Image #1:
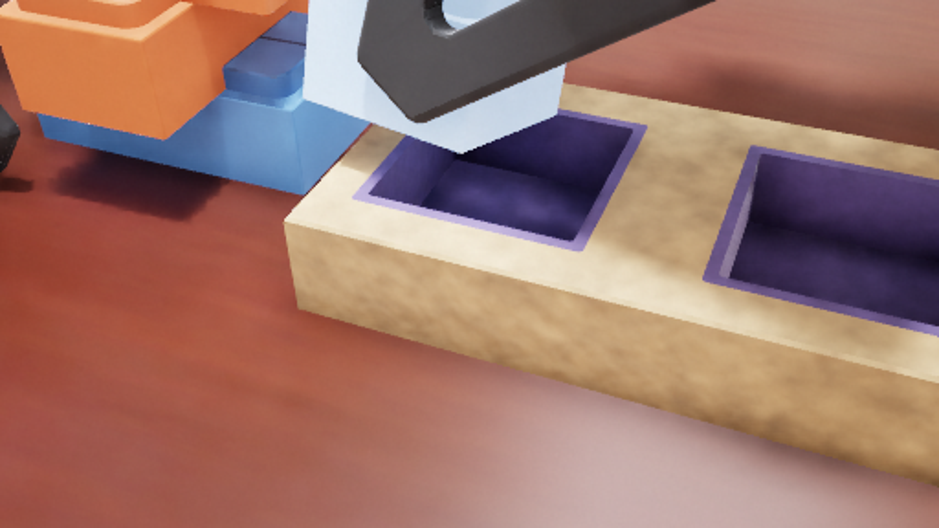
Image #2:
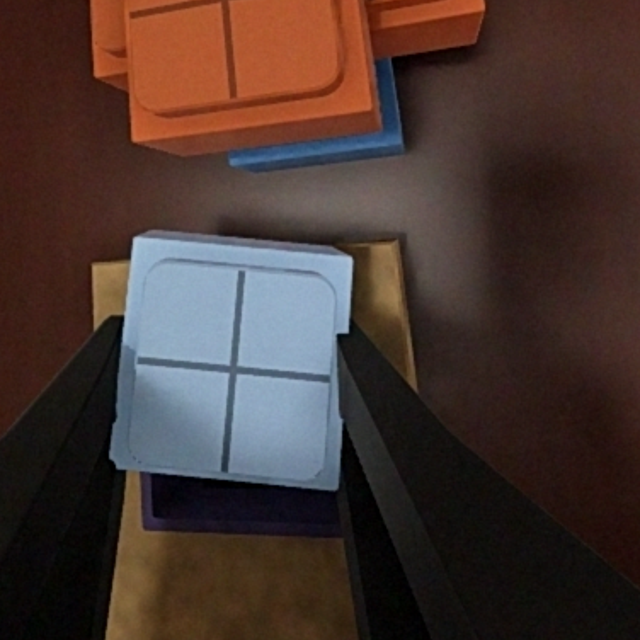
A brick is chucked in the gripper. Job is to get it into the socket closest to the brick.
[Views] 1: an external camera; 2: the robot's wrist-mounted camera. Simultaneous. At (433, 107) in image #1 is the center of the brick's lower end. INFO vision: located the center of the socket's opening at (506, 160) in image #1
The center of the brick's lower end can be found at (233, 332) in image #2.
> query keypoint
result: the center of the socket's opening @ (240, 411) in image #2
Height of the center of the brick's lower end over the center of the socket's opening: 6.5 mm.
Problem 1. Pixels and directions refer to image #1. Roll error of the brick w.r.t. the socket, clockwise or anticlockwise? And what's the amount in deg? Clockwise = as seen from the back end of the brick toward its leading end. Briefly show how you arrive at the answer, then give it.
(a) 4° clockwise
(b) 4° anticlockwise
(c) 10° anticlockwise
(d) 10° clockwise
Across its leading end, its midline runs from (360, 83) to (513, 133)
Matched to the socket, that would run from (351, 86) to (520, 129)
So it's rolled about 10° clockwise
Final answer: d
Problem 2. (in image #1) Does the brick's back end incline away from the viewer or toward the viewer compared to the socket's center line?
away
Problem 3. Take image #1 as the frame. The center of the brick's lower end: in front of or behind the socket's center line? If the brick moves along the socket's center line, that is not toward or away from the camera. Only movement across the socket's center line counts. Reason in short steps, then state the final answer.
Image #1: leading end at (433, 107), socket at (506, 160)
Image #2: leading end at (233, 332), socket at (240, 411)
Let g be the gap along the axis, d the offset away from image #1's camera, and s the offset to the right in image #1
s ≈ -12.1 mm
In image #1 it looks 9.0 mm out along the axis: 0.84 g + 0.54 d + 0.02 s = 9.0
In image #2 it looks -7.3 mm out along the axis: 0.36 g - 0.89 d + 0.27 s = -7.3
Solving: g = 6.4 mm, d = 7.1 mm
Final answer: behind
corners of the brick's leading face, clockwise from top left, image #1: (301, 98), (411, 69), (557, 115), (461, 154)
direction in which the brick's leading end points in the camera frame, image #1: [-0.14, 0.89, 0.43]
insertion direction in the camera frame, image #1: [0.02, 0.78, 0.63]
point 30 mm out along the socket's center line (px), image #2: (181, 472)
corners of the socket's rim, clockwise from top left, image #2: (142, 311), (330, 302), (353, 524), (152, 518)
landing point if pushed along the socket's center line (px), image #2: (243, 327)
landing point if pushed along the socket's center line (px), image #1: (435, 139)
